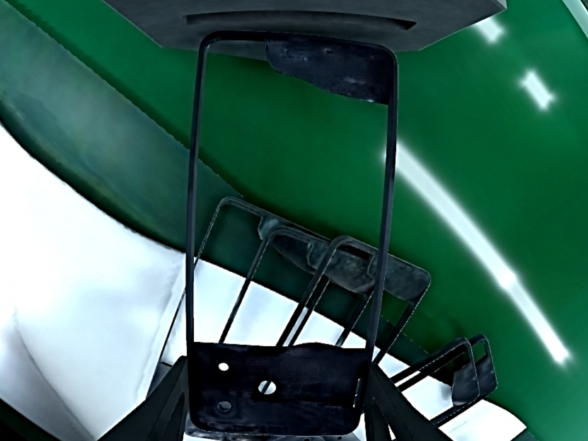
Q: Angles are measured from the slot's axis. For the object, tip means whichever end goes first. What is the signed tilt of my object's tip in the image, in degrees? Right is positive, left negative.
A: 4°
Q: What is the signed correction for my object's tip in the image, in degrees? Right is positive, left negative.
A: -4°
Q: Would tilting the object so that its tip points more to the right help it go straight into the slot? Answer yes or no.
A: no
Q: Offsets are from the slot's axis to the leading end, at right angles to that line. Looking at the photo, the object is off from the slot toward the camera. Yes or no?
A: No
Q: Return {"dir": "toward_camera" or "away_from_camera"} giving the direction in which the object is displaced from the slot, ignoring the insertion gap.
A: {"dir": "away_from_camera"}
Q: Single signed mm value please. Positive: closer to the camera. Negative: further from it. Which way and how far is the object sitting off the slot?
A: -16.1
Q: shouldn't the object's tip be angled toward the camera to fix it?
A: yes
